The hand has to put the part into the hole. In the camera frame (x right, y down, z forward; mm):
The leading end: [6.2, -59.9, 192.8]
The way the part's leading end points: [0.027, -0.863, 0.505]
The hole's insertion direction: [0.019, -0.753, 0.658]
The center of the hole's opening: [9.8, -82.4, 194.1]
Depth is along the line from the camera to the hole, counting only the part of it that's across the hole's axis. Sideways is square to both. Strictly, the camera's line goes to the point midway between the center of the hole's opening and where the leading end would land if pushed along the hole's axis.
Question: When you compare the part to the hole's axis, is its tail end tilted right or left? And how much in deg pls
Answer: Left, 1°
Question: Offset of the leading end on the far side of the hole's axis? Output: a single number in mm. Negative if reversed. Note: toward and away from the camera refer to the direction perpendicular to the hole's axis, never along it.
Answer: 14
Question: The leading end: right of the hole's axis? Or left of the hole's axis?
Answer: Left
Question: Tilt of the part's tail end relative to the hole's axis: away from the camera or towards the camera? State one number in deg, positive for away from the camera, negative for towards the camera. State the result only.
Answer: 11
